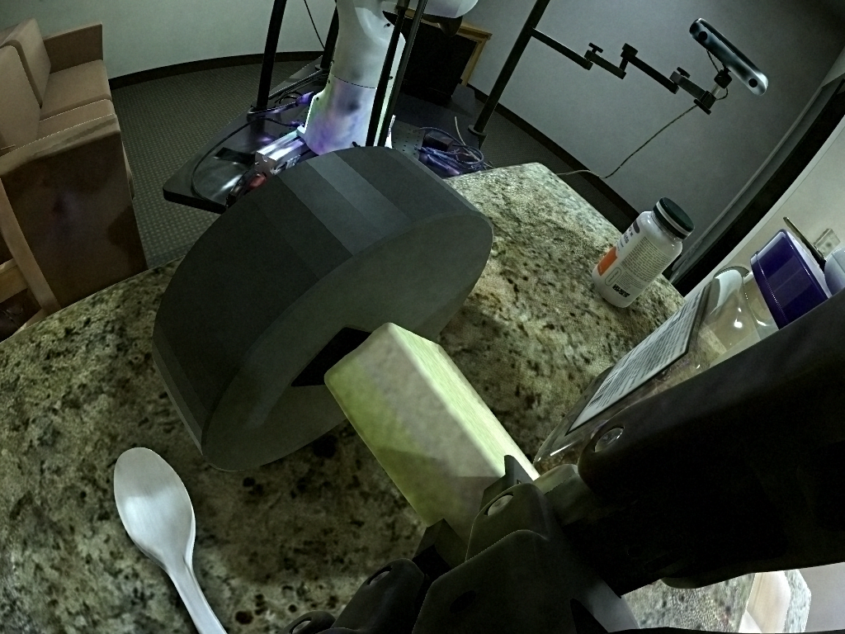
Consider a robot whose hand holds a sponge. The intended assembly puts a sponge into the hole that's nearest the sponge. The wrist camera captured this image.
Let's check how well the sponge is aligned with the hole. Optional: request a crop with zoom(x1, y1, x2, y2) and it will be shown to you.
zoom(230, 150, 630, 550)
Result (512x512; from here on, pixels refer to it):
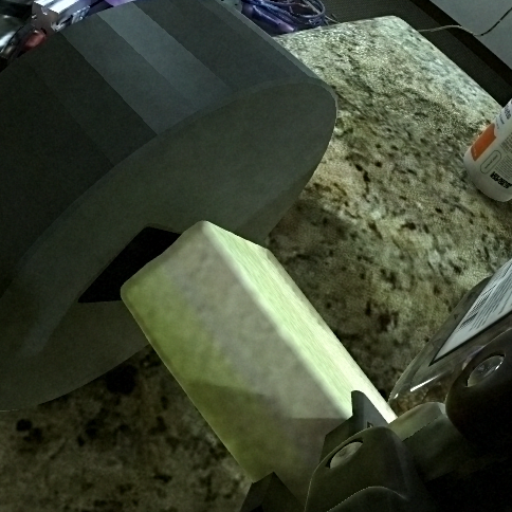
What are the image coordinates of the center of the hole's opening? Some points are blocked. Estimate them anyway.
(173, 269)
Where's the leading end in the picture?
(208, 262)
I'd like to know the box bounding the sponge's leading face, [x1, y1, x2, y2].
[111, 214, 267, 288]
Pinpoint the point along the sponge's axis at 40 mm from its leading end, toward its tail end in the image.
(307, 395)
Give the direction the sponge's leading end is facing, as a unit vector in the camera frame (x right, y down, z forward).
[-0.59, -0.77, 0.25]
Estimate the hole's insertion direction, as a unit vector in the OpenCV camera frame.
[-0.67, -0.70, 0.25]
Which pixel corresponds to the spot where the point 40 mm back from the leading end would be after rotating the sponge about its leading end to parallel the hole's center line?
(322, 383)
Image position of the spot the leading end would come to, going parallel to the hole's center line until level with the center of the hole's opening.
(191, 242)
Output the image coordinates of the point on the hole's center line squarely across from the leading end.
(189, 288)
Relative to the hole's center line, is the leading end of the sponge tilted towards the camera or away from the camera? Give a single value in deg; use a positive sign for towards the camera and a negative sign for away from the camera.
1
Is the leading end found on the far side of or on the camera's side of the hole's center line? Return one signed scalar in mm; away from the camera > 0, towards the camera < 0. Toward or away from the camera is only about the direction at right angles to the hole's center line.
-7.6
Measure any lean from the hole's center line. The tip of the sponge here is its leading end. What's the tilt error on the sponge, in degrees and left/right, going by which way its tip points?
6° right
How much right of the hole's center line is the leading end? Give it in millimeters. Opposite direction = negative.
7.9
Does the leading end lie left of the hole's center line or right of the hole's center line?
right
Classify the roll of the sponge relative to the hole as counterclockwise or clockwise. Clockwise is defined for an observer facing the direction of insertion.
clockwise
